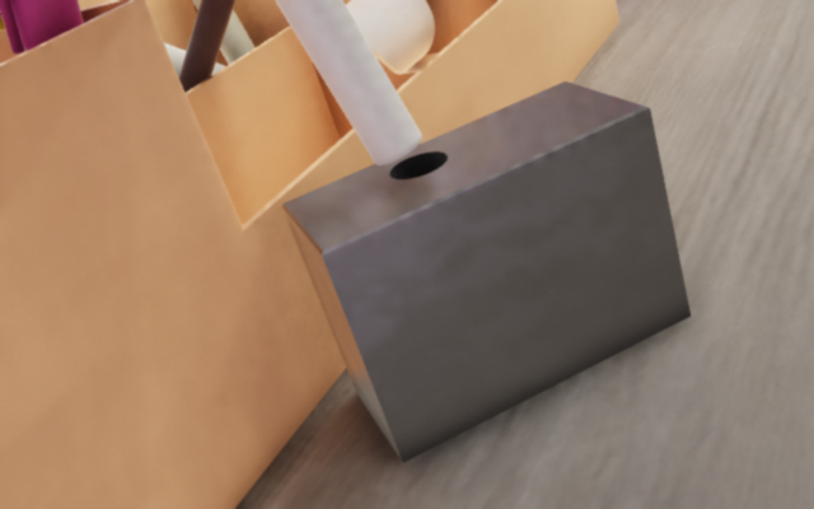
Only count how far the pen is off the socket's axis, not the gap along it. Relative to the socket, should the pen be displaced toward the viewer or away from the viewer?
Away from the viewer
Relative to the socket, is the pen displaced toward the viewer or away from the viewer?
Toward the viewer
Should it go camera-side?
No.
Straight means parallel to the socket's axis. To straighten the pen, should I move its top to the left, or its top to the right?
Top to the right
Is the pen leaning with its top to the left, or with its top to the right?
Top to the left
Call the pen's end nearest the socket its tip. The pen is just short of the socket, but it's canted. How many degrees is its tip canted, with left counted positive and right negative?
-12.8°
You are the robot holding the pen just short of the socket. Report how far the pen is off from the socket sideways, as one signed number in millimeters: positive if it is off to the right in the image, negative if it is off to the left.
-2.3 mm
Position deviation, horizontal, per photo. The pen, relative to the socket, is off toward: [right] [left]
Left
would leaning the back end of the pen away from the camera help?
no
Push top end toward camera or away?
toward
